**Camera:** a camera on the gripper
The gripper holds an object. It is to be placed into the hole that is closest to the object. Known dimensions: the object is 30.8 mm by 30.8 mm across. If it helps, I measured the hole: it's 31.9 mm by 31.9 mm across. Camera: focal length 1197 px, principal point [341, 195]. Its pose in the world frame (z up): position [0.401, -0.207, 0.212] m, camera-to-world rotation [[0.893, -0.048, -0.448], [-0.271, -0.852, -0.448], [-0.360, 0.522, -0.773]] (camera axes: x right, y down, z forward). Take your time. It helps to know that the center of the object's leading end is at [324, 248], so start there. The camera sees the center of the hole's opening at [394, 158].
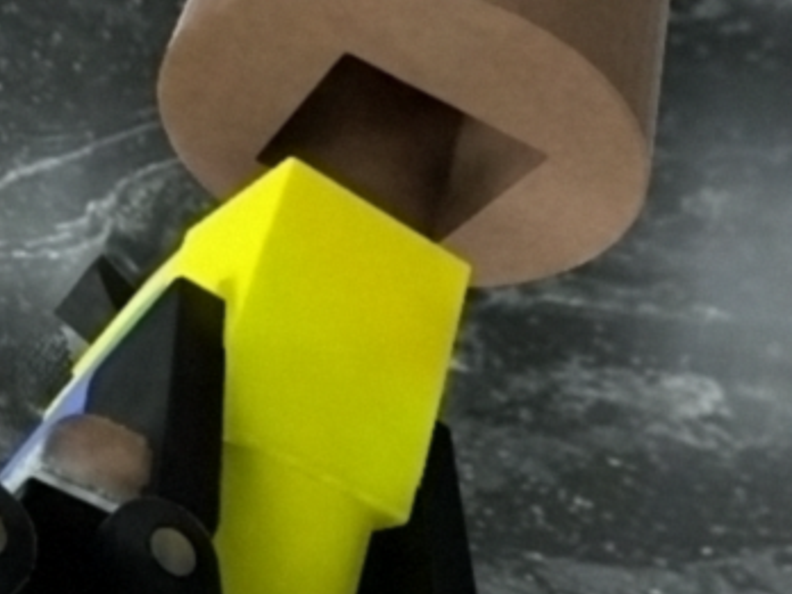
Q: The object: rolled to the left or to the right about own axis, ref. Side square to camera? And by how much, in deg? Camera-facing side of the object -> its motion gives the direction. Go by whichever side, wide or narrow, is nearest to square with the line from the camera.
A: 24° right
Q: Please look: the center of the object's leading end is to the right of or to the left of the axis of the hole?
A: Left
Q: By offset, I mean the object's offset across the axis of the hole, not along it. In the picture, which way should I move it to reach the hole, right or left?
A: right
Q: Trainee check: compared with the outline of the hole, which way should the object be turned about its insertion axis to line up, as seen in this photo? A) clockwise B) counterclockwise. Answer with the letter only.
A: B
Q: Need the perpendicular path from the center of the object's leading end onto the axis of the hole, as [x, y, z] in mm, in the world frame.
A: [9.7, 3.7, 1.5]
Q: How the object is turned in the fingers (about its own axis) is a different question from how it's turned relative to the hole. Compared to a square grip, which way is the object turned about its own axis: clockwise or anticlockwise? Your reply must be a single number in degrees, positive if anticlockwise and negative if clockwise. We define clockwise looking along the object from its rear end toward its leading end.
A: 2
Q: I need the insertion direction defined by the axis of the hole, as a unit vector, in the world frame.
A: [0.00, 0.38, -0.92]
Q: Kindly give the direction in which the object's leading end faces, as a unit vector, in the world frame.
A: [0.02, 0.37, -0.93]
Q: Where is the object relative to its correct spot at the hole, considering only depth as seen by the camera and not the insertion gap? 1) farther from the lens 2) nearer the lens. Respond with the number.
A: 1
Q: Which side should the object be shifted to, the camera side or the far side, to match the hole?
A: The camera side, 8.4 mm.
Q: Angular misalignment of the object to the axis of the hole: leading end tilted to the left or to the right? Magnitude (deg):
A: 2° right
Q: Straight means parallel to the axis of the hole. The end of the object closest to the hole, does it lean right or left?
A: It leans right.
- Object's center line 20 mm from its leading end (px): [285, 371]
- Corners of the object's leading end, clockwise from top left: [186, 231], [292, 154], [474, 266], [351, 325]
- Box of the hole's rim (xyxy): [253, 51, 550, 246]
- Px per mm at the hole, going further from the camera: 4.0
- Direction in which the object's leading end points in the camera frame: [0.26, -0.80, 0.54]
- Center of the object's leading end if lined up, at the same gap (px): [375, 230]
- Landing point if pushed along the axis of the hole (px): [344, 178]
